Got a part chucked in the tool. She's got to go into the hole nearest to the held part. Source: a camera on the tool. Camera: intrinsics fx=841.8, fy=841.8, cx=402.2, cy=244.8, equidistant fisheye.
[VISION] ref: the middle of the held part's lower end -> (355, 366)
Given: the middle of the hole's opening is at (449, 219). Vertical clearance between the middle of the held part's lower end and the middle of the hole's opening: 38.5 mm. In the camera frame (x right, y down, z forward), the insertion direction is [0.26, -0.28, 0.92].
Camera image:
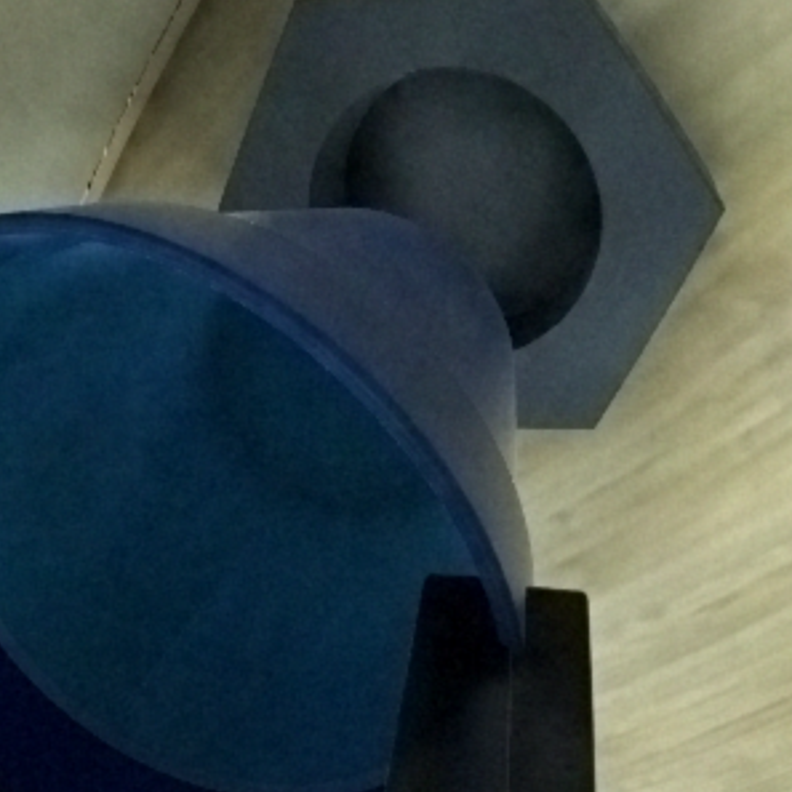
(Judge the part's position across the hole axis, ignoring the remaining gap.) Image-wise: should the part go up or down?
Up
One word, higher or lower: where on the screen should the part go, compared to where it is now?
higher
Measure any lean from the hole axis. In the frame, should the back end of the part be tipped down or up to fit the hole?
down
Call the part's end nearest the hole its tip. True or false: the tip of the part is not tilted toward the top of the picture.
True
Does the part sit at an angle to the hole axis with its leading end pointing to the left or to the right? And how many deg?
Left, 1.8 degrees
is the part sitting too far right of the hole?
no
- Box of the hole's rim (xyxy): [309, 66, 602, 359]
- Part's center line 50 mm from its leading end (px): (237, 492)
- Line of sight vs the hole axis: 19.3 degrees
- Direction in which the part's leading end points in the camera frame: [0.23, -0.17, 0.96]
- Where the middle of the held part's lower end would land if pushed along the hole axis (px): (412, 292)
